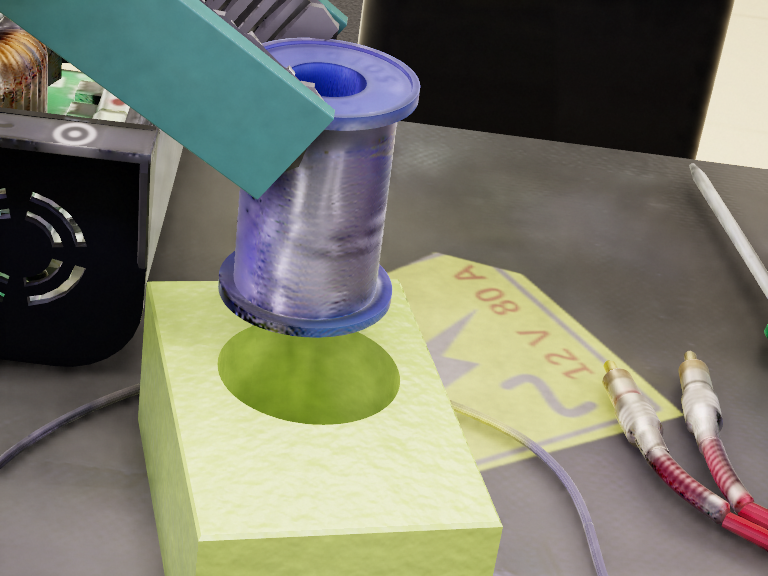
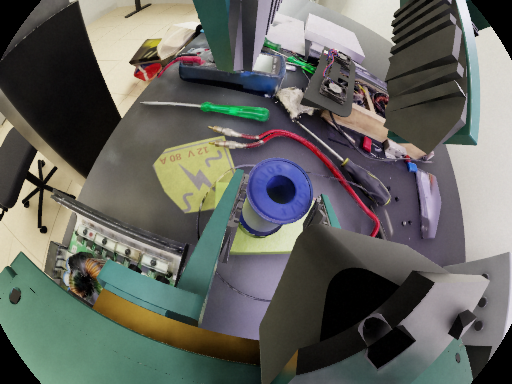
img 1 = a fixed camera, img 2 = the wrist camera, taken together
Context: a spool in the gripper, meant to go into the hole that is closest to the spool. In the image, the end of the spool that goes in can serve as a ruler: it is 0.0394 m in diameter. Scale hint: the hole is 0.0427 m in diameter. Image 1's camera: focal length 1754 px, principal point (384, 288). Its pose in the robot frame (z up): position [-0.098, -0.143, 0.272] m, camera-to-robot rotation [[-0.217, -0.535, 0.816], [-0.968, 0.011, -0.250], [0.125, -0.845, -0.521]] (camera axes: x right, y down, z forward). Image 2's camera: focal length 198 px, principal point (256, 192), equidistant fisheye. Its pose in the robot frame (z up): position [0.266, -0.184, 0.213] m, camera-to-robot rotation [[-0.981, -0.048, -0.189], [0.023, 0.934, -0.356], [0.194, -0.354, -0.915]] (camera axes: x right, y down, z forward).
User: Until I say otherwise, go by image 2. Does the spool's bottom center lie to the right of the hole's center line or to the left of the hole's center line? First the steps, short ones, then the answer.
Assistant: Bottom at (261, 212), hole at (258, 215)
Gap along the axis ≈ 20.8 mm
Pushed straight in, it lands at (256, 218)
Its miss has a component of 1.9 px to the left
Scale that way ≈ 1.08 px/mm
Offset = 1.9 / 1.08 = 1.8 mm
Answer: Left

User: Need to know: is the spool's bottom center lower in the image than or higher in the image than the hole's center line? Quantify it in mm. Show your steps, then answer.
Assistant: Bottom at (261, 212), hole at (258, 215)
Gap along the axis ≈ 20.8 mm
Pushed straight in, it lands at (256, 218)
Its miss has a component of 3.1 px toward the bottom of the picture
Scale that way ≈ 1.07 px/mm
Offset = 3.1 / 1.07 = 2.9 mm
Answer: 2.9 mm lower

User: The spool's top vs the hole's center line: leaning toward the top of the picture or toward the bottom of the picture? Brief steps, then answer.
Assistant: Bottom at (261, 212)
50 mm back along its center line: (280, 191)
If it were straight, that would be at (281, 189)
The difference has a component of 2.2 px toward the bottom of the picture
At about 1.63 px/mm, that's 2.2 / 1.63 = 1.3 mm
Its top leans asin(1.3 / 50) = 1° that way, so its bottom points toward the top of the picture
Answer: Down
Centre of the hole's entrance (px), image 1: (309, 369)
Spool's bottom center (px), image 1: (305, 290)
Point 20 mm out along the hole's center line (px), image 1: (318, 297)
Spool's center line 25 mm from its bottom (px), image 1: (313, 192)
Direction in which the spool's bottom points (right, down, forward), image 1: [-0.10, 0.85, 0.51]
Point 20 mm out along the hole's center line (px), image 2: (263, 209)
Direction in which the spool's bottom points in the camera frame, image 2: [-0.18, 0.33, 0.93]
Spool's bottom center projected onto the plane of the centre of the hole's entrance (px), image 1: (296, 365)
